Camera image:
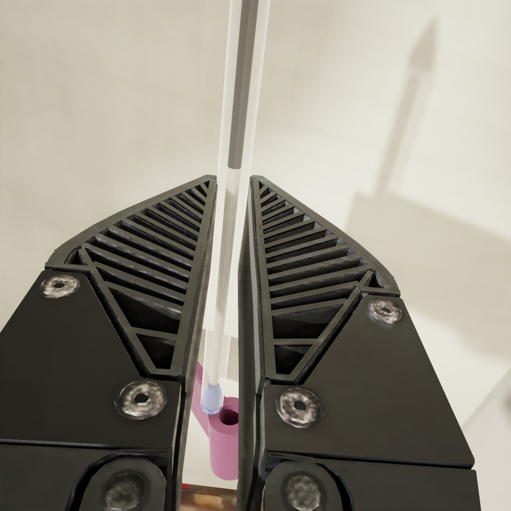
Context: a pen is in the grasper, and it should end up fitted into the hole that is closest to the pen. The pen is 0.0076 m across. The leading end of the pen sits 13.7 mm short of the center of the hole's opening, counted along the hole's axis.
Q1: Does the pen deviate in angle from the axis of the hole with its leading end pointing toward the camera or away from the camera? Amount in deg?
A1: 0 deg

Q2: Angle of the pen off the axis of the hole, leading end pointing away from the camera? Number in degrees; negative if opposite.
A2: 0

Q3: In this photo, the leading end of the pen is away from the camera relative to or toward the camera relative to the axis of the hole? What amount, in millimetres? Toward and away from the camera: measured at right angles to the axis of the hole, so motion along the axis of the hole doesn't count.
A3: toward, 6.5 mm

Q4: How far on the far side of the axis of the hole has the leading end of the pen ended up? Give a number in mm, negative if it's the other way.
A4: -6.5
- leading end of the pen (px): (211, 406)
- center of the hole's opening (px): (230, 414)
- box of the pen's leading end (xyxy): [200, 397, 222, 416]
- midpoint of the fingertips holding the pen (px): (228, 224)
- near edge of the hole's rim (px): (230, 425)
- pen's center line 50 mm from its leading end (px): (222, 291)
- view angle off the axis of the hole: 37 deg
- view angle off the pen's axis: 37 deg
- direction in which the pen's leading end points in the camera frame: [-0.12, 0.83, 0.55]
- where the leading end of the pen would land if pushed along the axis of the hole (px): (212, 431)
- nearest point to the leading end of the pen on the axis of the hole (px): (230, 390)
